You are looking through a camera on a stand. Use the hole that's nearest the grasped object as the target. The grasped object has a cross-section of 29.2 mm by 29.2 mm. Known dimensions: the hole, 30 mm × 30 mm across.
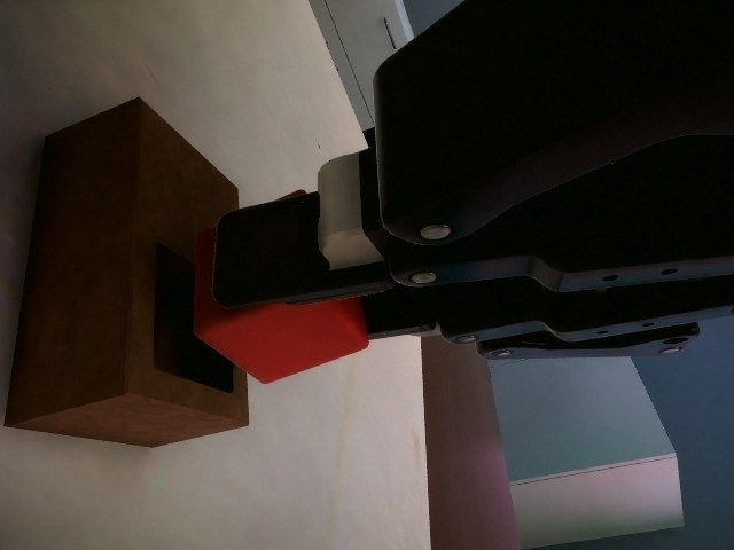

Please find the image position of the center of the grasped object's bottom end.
(229, 311)
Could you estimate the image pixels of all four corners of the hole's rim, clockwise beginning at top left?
(156, 240), (229, 286), (233, 394), (152, 368)
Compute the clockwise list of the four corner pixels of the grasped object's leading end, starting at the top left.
(193, 232), (258, 293), (263, 387), (189, 335)
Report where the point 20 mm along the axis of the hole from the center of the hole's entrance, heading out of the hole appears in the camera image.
(271, 299)
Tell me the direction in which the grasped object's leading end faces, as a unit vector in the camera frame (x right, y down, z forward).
[-0.91, 0.35, 0.20]
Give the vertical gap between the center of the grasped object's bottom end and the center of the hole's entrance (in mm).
6.9 mm
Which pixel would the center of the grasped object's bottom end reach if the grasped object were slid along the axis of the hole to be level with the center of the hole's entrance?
(204, 318)
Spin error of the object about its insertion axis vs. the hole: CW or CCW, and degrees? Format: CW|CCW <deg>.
CW 11
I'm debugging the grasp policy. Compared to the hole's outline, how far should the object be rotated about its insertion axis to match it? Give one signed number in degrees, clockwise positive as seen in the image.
-11°
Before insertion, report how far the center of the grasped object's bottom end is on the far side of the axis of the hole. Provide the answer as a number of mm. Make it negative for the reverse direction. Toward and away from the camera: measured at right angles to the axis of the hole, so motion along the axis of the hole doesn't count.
3.6
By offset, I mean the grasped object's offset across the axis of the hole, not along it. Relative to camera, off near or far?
Far
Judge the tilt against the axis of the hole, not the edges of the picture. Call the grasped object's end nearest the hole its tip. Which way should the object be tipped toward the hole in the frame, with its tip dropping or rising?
rising
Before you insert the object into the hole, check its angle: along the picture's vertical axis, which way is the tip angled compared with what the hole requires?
Down
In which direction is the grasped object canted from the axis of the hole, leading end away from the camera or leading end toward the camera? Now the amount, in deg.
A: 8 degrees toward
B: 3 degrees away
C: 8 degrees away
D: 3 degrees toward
D
